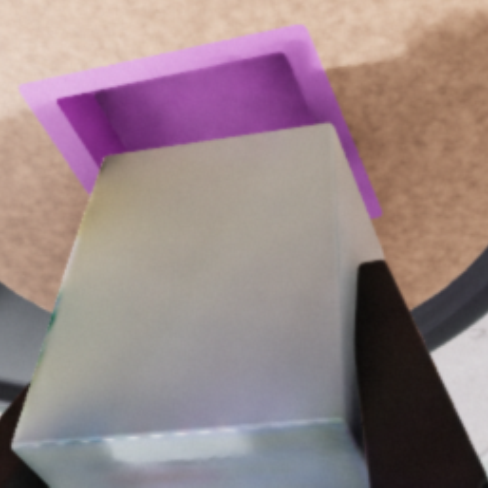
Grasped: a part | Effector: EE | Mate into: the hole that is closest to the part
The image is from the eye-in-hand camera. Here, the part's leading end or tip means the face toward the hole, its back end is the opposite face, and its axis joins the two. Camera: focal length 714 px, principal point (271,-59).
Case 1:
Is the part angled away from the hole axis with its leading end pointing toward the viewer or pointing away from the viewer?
Toward
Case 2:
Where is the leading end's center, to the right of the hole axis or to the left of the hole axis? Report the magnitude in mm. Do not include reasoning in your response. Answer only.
Right, 8.3 mm
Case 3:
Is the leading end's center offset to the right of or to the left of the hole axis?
Right
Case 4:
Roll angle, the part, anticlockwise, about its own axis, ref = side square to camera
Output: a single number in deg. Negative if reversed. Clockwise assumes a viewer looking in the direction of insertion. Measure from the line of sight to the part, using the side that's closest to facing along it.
21
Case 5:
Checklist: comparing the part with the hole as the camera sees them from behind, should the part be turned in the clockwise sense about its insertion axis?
No
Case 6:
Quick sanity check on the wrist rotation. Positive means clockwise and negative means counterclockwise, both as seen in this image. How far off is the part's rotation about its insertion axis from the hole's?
2°
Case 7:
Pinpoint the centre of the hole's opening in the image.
(207,153)
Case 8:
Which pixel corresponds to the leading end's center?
(249,207)
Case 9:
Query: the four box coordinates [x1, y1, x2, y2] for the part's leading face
[104, 111, 384, 285]
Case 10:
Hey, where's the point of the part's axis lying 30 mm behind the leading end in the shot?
(231,396)
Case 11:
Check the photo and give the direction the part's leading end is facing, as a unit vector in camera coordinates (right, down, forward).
[0.05, -0.50, 0.87]
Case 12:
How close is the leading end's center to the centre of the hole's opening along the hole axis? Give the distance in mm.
11.6 mm
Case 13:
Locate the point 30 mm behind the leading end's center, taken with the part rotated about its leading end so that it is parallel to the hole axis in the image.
(234,388)
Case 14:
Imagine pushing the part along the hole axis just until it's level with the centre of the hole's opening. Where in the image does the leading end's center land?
(253,157)
